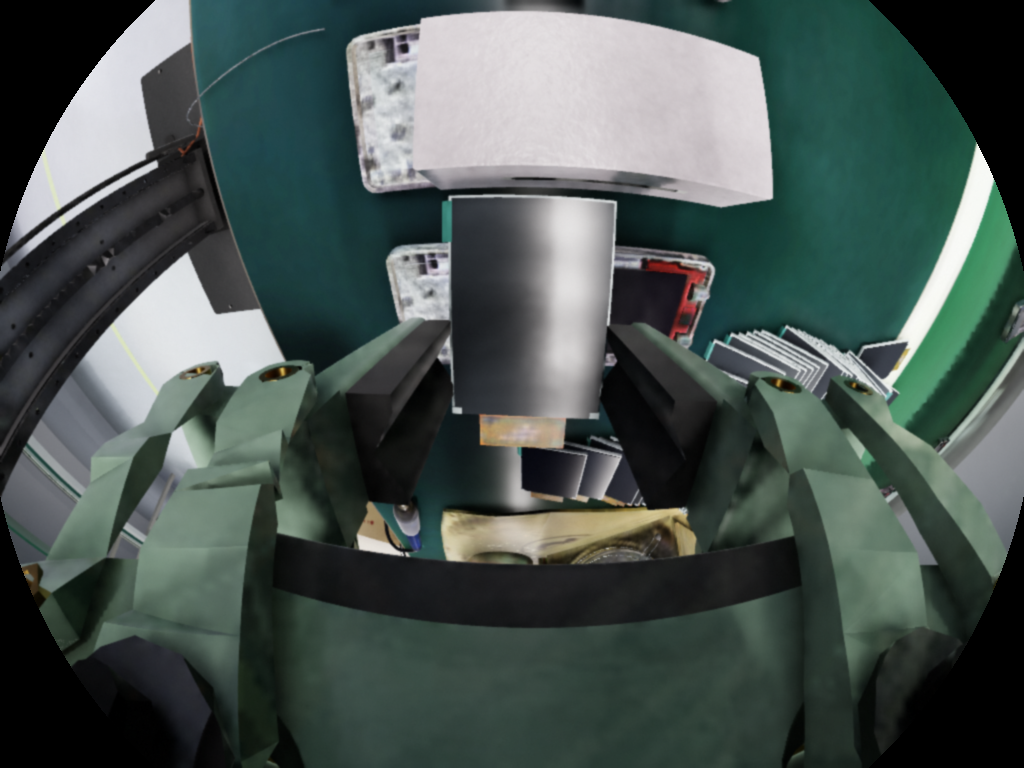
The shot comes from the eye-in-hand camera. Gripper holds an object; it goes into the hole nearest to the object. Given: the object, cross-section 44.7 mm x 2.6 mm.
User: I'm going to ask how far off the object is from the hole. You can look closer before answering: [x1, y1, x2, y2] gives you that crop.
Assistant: [360, 70, 840, 550]
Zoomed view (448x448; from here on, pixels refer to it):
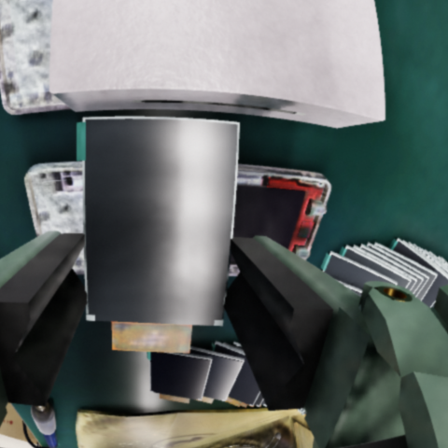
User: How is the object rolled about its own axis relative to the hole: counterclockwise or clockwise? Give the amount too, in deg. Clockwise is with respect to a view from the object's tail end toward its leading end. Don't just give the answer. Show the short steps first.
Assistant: Across its leading end, its midline runs from (76, 118) to (239, 120)
Matched to the hole, that would run from (75, 117) to (238, 121)
So it's rolled about 2° counterclockwise
=> Counterclockwise, 2°
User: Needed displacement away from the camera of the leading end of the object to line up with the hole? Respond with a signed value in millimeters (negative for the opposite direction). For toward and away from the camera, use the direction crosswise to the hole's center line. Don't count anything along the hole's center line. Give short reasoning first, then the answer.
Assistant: Leading end at (157, 116), hole at (221, 104)
Gap along the axis ≈ 4.6 mm
Pushed straight in, it lands at (157, 100)
Its miss has a component of 2.7 px towards the camera
Scale that way ≈ 0.75 px/mm
Offset = 2.7 / 0.75 = 3.6 mm
=> +3.6
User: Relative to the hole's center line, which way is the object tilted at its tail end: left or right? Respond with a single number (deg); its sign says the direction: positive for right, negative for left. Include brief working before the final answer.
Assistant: Leading end at (157, 116)
50 mm back along its center line: (154, 289)
If it were straight, that would be at (156, 291)
The difference has a component of 2.3 px left
At about 3.36 px/mm, that's 2.3 / 3.36 = 0.7 mm
Its tail end leans asin(0.7 / 50) = 1° that way, so its leading end points right
=> -1
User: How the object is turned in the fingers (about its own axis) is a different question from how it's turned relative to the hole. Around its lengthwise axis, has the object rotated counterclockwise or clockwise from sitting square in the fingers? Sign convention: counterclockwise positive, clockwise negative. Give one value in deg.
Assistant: +2
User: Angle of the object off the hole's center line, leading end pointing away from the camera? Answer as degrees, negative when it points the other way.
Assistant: -1
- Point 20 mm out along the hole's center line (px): (221, 173)
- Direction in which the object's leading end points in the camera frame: [0.01, -0.93, -0.36]
